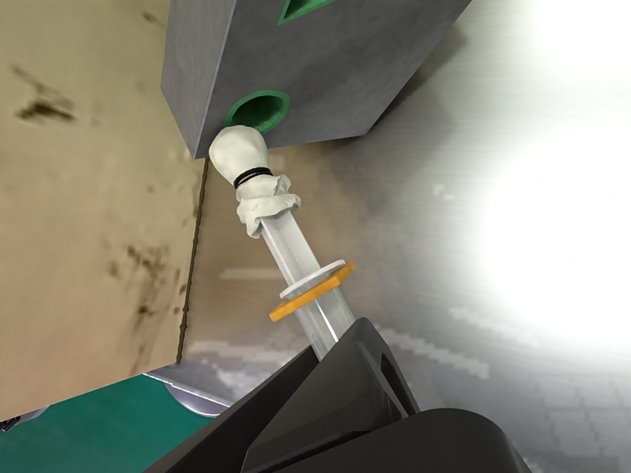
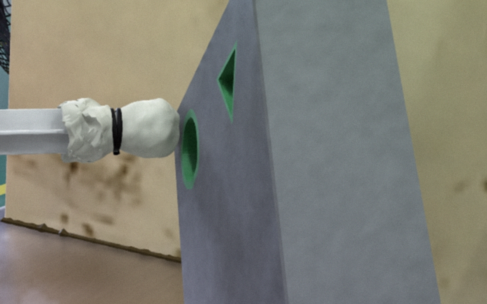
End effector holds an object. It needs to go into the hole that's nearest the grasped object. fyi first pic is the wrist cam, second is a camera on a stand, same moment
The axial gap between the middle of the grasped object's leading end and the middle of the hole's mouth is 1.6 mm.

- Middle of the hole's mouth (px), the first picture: (258, 115)
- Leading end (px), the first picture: (229, 133)
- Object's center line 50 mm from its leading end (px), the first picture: (294, 256)
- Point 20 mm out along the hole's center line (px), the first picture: (281, 161)
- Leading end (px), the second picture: (178, 129)
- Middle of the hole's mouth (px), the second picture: (189, 150)
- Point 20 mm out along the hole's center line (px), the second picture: (125, 148)
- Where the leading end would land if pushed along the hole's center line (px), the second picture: (183, 129)
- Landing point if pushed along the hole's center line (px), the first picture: (228, 130)
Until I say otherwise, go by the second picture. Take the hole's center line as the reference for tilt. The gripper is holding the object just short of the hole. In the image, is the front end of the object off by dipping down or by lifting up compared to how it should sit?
up
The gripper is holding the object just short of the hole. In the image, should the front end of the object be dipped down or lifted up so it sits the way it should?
down
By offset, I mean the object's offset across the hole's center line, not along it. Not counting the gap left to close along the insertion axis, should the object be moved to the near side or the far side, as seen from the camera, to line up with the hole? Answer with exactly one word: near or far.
near
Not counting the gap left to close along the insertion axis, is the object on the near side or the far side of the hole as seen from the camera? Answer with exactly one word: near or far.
far
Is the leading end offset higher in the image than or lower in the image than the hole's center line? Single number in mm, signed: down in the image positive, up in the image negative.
-7
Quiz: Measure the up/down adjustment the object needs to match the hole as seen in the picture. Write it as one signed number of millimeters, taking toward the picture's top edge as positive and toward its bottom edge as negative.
-7 mm
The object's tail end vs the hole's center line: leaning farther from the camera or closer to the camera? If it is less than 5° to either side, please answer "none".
none
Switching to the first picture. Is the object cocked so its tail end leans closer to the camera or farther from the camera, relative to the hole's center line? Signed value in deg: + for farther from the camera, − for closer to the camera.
2.8
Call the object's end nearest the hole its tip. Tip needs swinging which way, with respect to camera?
Away from the camera.
